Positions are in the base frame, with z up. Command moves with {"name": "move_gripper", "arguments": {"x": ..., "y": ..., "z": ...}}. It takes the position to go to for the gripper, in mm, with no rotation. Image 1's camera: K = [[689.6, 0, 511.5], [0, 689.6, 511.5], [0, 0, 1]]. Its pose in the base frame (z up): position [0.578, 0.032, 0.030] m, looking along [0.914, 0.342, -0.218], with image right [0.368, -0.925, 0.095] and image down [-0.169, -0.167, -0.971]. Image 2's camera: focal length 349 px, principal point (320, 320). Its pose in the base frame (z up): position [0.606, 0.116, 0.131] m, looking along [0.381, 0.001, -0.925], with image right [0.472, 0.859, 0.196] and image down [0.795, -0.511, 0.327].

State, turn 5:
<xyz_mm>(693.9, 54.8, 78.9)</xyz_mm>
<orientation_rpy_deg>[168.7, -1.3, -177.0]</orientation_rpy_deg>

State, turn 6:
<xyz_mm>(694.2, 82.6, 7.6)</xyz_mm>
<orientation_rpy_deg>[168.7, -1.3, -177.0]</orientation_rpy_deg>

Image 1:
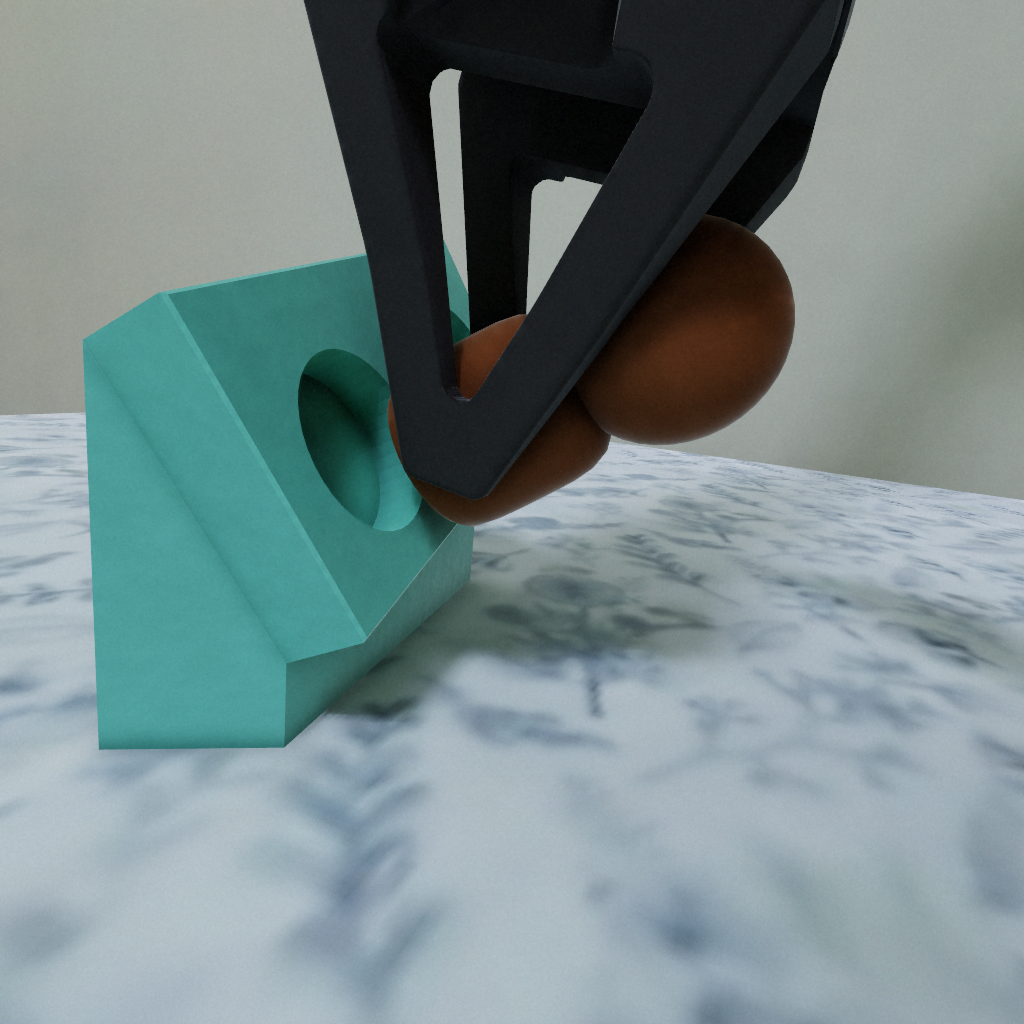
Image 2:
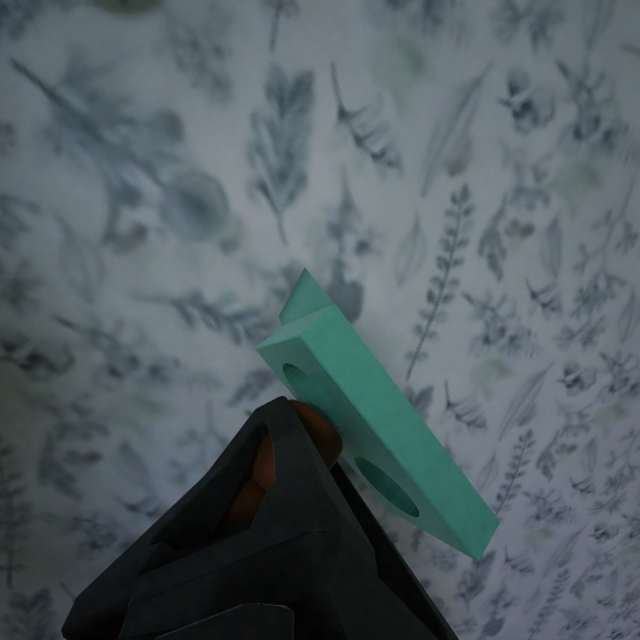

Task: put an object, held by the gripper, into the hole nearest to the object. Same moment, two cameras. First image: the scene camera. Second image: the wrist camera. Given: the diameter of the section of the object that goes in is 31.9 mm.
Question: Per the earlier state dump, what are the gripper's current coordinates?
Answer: (694.2, 82.6, 7.6)
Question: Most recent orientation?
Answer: [168.7, -1.3, -177.0]
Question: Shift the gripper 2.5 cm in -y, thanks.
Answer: {"name": "move_gripper", "arguments": {"x": 694.2, "y": 57.6, "z": 7.6}}
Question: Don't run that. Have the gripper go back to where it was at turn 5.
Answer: {"name": "move_gripper", "arguments": {"x": 693.9, "y": 54.8, "z": 78.9}}
